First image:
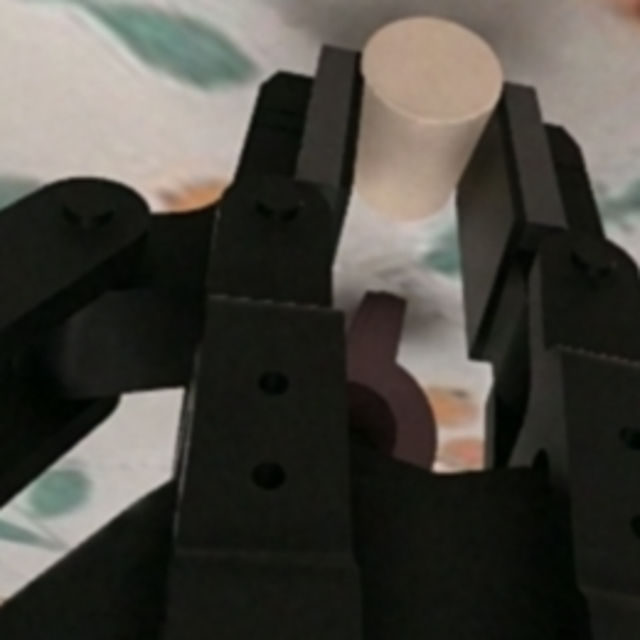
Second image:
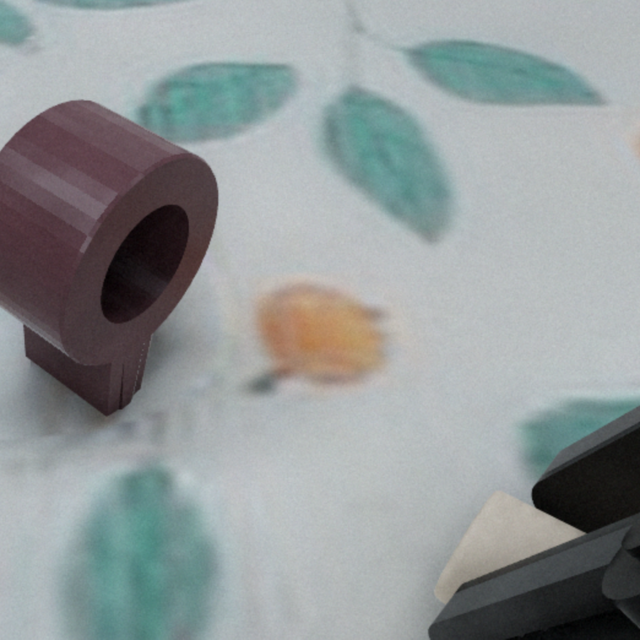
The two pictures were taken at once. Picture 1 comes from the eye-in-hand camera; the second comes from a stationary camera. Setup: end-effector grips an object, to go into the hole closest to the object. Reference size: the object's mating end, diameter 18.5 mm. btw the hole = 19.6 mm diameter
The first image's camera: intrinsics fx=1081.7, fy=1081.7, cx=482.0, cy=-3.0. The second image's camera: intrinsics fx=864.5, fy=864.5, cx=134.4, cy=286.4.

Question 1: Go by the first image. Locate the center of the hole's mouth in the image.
(343, 430)
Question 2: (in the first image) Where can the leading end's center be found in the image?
(402, 180)
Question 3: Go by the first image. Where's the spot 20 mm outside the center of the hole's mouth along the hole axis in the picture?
(358, 372)
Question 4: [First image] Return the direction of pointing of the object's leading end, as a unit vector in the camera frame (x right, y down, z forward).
[-0.21, 0.71, 0.67]
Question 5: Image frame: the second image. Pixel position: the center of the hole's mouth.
(146, 265)
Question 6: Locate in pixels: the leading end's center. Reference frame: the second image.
(464, 541)
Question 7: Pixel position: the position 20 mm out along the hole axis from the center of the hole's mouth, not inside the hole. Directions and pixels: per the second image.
(258, 334)
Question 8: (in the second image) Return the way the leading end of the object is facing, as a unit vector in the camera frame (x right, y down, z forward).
[-0.75, -0.45, 0.49]
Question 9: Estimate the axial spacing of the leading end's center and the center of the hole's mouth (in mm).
54.6 mm
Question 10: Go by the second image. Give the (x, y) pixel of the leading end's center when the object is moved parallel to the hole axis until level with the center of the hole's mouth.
(143, 327)
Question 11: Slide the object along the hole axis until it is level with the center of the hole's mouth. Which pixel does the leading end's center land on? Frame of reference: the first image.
(355, 362)
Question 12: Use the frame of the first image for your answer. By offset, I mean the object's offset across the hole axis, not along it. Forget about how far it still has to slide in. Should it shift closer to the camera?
Yes
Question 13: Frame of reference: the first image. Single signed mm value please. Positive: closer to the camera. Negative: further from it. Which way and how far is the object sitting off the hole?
-13.6
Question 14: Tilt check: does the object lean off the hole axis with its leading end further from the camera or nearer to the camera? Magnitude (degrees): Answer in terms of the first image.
Further, 3°
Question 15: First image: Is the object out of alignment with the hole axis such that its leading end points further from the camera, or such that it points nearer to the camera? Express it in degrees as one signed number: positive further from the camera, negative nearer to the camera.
3
